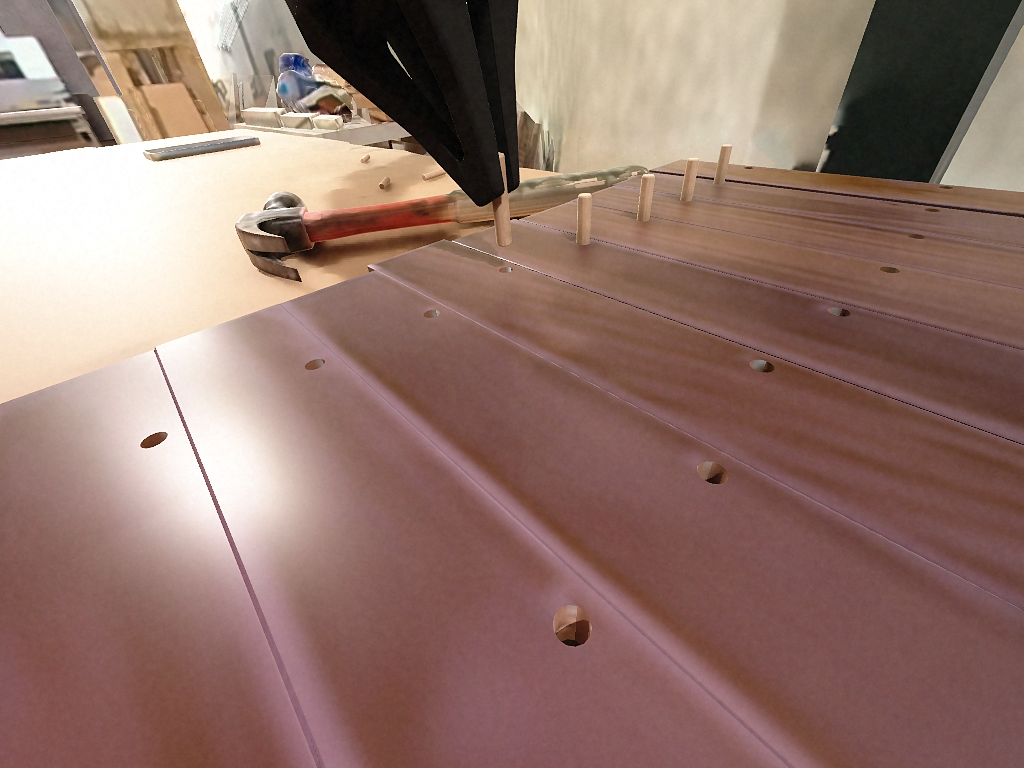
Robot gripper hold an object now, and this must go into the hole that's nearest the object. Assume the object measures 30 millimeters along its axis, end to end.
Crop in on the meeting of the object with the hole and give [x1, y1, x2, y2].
[460, 170, 570, 280]
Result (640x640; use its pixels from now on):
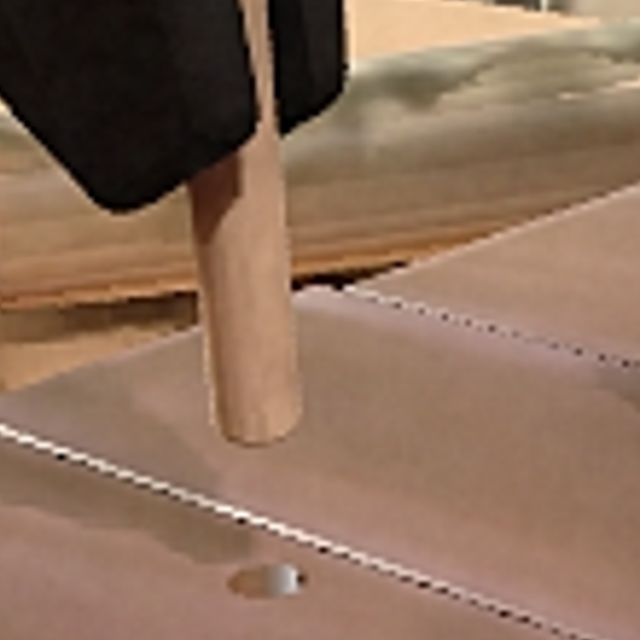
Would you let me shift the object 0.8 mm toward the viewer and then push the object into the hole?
Not yet. That move goes the wrong way. Tilt the object's top 6 degrees away from the viewer, pivoting on its leading end. Move the object 0.8 mm away from the viewer. Then slide it straight in.
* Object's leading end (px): (258, 428)
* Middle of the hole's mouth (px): (266, 581)
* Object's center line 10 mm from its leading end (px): (243, 271)
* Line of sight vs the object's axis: 65 degrees
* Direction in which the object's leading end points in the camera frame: [0.08, 0.72, 0.69]
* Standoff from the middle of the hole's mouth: 10.5 mm
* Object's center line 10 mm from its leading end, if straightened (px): (245, 265)
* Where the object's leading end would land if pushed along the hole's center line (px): (270, 585)
